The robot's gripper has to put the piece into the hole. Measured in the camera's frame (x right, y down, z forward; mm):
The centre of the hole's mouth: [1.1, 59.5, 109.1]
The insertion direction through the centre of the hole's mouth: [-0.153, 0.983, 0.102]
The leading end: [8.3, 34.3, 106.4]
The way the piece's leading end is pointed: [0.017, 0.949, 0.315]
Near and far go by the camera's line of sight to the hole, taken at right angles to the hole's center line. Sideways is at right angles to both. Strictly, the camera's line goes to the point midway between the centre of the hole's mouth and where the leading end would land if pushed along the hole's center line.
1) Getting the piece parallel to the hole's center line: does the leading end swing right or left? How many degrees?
left, 8°
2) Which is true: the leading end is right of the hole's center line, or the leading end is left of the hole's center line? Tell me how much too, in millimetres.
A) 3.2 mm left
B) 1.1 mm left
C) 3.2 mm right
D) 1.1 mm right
C
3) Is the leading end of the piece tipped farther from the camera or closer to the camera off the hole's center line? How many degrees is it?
farther, 14°
